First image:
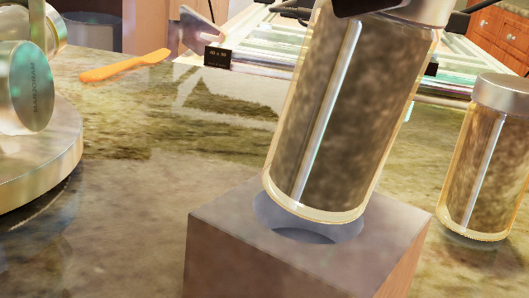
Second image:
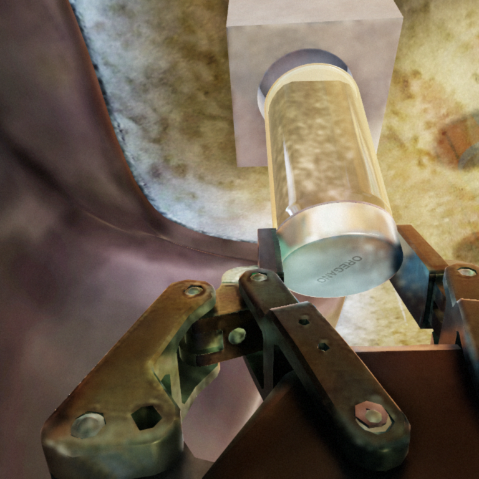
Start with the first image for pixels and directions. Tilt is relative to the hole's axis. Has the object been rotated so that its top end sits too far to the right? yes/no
yes

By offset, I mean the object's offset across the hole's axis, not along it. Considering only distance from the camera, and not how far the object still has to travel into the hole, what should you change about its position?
Move it closer to the camera

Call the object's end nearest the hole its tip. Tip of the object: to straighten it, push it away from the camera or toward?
Toward

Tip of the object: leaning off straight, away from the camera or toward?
Away
